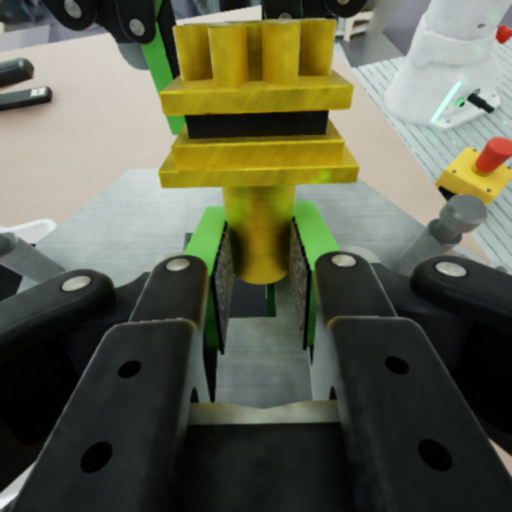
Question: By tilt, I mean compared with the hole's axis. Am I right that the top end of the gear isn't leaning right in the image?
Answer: No
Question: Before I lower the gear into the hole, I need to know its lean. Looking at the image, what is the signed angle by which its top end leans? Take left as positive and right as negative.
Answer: -4.5°
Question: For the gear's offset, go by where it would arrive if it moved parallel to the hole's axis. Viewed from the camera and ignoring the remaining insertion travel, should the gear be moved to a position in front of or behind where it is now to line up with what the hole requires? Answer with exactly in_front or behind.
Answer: behind
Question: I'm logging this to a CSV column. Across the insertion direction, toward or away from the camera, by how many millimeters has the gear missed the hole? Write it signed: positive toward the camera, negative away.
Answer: 2.6
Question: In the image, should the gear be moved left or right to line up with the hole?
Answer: Left
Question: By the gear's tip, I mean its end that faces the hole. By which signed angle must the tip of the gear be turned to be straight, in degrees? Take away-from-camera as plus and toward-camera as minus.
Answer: +21.3°
